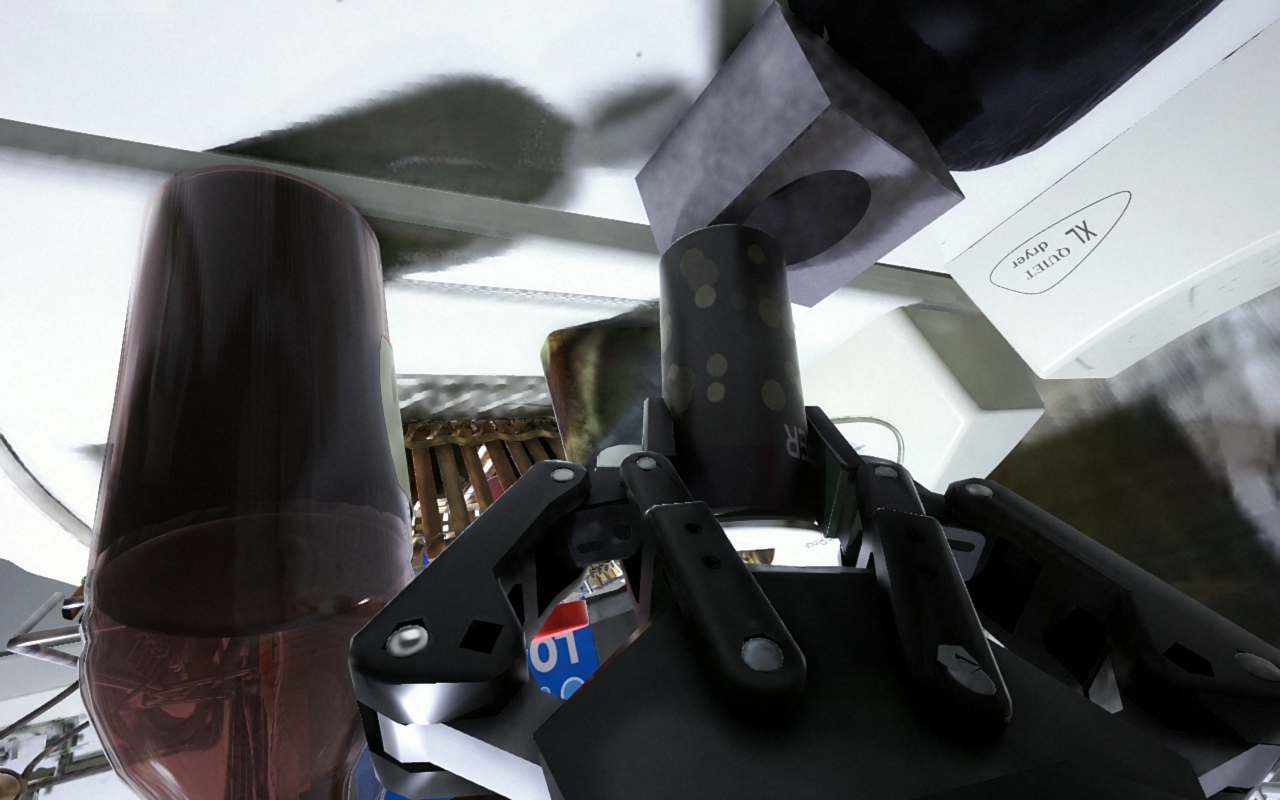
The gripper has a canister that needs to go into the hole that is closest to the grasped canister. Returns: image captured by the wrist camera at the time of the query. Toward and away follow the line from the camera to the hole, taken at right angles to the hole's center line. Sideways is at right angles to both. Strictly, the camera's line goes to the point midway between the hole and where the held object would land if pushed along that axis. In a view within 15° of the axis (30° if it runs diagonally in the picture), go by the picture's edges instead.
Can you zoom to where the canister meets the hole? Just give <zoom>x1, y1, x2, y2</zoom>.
<zoom>400, 0, 1040, 640</zoom>
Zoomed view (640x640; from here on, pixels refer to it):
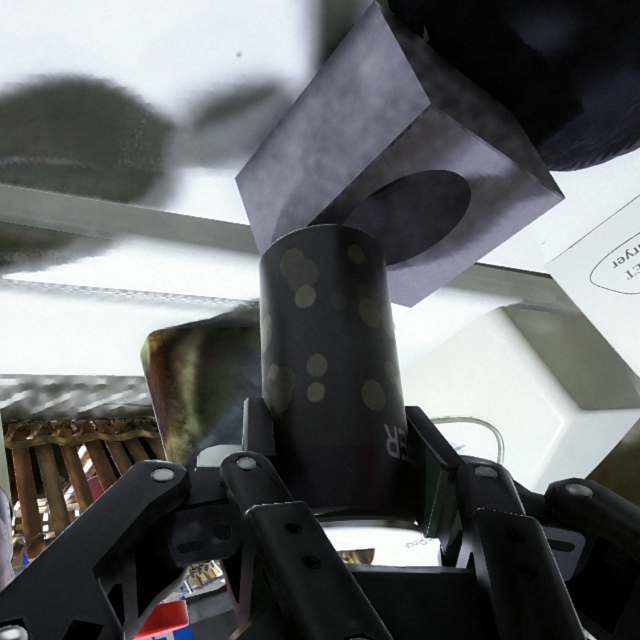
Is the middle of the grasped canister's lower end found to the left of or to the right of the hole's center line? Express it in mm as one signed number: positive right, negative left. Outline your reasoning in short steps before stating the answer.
Leading end at (320, 260), hole at (403, 223)
Gap along the axis ≈ 5.7 mm
Pushed straight in, it lands at (314, 247)
Its miss has a component of 90.5 px left
Scale that way ≈ 3.16 px/mm
Offset = 90.5 / 3.16 = 28.6 mm
So: -28.6
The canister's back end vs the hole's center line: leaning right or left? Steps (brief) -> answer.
Leading end at (320, 260)
50 mm back along its center line: (335, 403)
If it were straight, that would be at (371, 396)
The difference has a component of 36.0 px left
At about 3.42 px/mm, that's 36.0 / 3.42 = 10.5 mm
Its back end leans asin(10.5 / 50) = 12° that way, so its leading end points right
So: left
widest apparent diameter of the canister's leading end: 122 px
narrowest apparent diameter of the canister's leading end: 71 px
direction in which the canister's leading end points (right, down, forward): [-0.04, -0.93, 0.35]
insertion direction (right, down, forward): [-0.25, -0.89, 0.38]
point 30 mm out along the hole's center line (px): (437, 298)
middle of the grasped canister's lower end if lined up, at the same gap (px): (409, 237)
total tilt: 12 degrees
